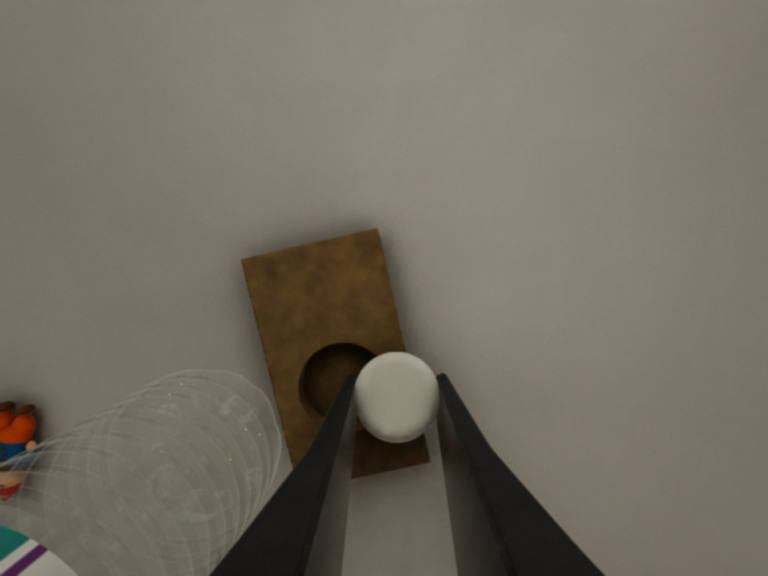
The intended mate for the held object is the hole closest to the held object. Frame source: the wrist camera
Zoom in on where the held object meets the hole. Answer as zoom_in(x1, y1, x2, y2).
zoom_in(220, 180, 580, 540)
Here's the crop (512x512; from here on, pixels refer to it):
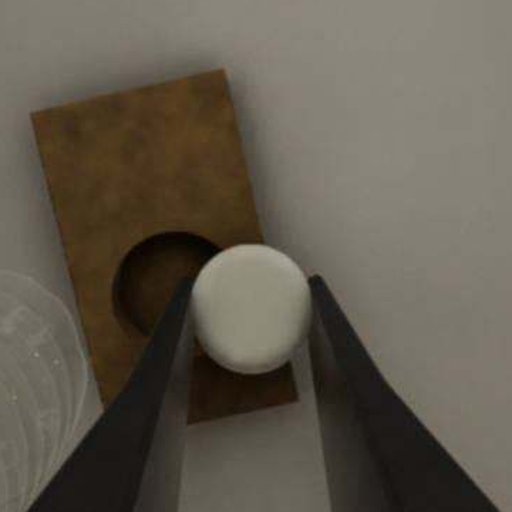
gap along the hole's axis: 9 mm
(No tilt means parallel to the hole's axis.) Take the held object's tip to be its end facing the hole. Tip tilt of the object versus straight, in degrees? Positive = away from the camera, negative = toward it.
+27°
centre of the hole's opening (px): (176, 295)
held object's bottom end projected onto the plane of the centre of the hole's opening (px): (249, 297)
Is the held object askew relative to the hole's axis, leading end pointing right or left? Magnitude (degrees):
right, 4°
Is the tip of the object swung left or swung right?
It's swung right.
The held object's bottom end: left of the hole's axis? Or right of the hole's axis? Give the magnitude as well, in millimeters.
right, 19 mm
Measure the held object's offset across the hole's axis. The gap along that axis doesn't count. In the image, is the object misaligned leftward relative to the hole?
No
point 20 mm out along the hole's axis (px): (164, 326)
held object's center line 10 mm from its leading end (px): (251, 304)
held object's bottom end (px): (250, 309)
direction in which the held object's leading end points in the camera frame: [0.01, 0.40, 0.92]
